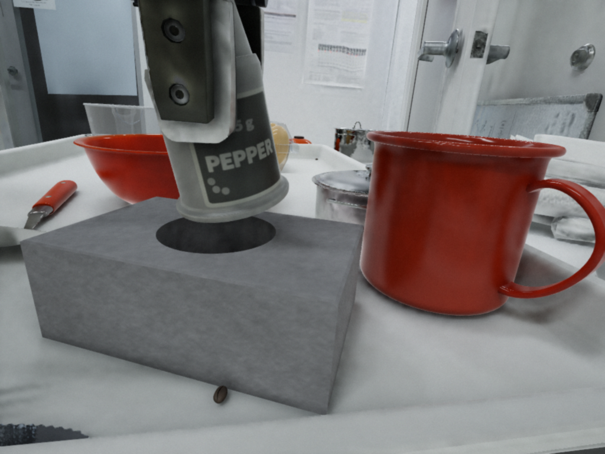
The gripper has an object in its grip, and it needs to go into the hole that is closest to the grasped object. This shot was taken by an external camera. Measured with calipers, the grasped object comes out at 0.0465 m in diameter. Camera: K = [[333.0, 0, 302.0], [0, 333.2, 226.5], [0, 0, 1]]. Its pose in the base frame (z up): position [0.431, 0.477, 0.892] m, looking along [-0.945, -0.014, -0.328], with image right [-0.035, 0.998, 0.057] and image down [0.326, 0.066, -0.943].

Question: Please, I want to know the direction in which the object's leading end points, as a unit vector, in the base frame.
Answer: [-0.18, 0.17, -0.97]
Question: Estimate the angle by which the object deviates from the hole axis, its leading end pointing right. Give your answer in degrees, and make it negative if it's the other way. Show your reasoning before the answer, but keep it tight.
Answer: Leading end at [234, 196]
20 mm back along its center line: [223, 149]
If it were straight, that would be at [234, 147]
The difference has a component of 11.0 px left
At about 2.61 px/mm, that's 11.0 / 2.61 = 4.2 mm
Its top leans asin(4.2 / 20) = 12° that way, so its leading end points right
Final answer: 12
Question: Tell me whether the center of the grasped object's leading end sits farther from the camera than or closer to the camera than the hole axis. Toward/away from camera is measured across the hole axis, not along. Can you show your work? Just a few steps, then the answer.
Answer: Leading end at [234, 196], hole at [218, 230]
Gap along the axis ≈ 13.6 mm
Pushed straight in, it lands at [234, 227]
Its miss has a component of 2.5 px farther from the camera
Scale that way ≈ 0.8 px/mm
Offset = 2.5 / 0.8 = 3.1 mm
Final answer: farther
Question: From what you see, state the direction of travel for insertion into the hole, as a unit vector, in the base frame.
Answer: [0.00, 0.00, -1.00]
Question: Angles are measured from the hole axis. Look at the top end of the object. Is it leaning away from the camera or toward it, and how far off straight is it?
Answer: Toward the camera, 8 degrees
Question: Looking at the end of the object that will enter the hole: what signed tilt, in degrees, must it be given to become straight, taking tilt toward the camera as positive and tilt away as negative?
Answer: 8°
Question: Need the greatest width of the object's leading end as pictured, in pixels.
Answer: 113 px
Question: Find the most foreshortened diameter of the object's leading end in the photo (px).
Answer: 43 px
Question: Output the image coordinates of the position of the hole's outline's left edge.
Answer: [156, 231]
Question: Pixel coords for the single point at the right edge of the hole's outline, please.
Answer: [275, 229]
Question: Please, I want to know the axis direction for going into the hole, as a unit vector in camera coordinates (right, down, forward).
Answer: [-0.06, 0.94, 0.33]
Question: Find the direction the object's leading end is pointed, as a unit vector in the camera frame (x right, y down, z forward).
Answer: [0.12, 0.86, 0.49]
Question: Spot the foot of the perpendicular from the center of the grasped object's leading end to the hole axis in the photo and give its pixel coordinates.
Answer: [217, 198]
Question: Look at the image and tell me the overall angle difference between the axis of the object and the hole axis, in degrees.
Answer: 14°
